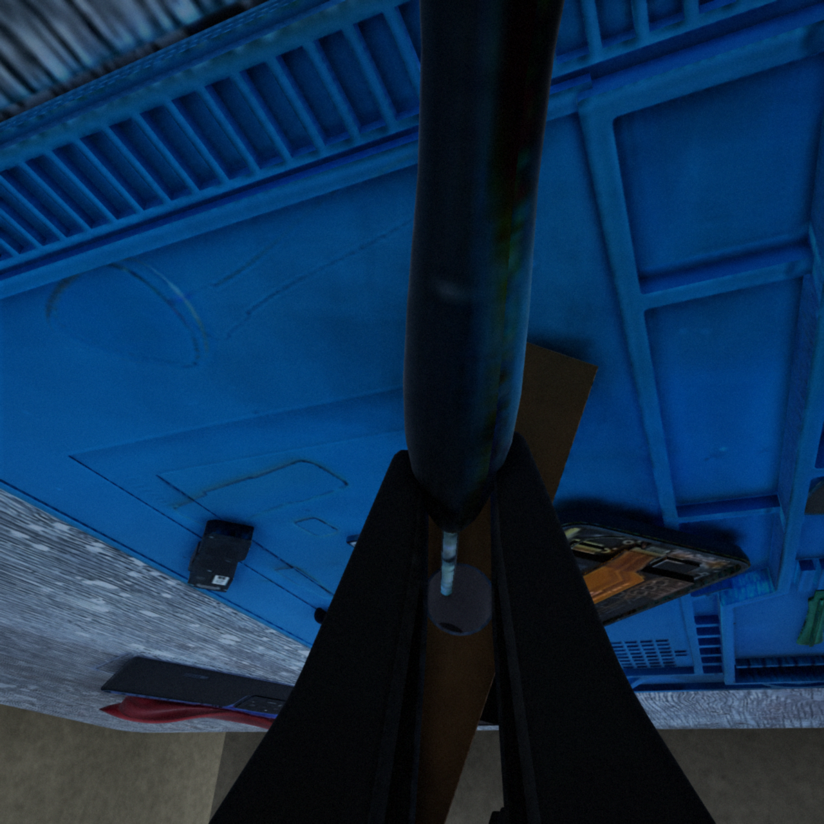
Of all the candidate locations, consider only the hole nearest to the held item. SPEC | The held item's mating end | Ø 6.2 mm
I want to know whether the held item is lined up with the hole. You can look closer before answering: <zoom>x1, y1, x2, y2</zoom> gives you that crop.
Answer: <zoom>360, 510, 530, 680</zoom>
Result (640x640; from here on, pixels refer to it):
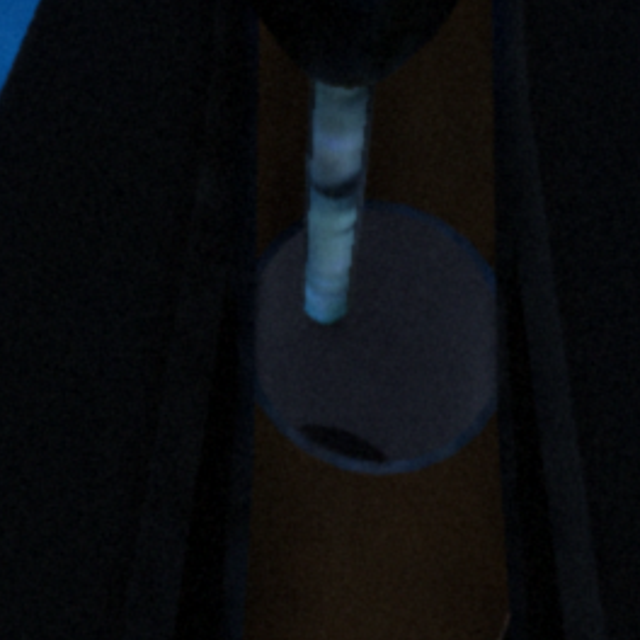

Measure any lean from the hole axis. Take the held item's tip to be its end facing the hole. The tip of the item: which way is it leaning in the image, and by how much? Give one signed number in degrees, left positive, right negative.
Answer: -3°

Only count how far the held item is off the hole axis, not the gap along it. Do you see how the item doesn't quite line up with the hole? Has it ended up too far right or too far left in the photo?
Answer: It's ended up too far left.

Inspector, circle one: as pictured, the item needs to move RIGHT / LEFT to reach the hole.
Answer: Right

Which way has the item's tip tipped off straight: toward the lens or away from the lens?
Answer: Away from the lens, by 2°.

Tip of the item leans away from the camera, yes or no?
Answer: Yes
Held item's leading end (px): x=325, y=316
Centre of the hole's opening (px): x=375, y=332
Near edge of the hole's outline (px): x=342, y=456
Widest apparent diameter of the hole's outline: 261 px
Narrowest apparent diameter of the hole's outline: 246 px
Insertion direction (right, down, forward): [-0.04, 0.56, 0.83]
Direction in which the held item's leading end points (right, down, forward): [0.02, 0.54, 0.84]
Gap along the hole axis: 0.9 mm
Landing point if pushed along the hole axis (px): x=323, y=322
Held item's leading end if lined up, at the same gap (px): x=377, y=326
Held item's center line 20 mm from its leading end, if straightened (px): x=364, y=156
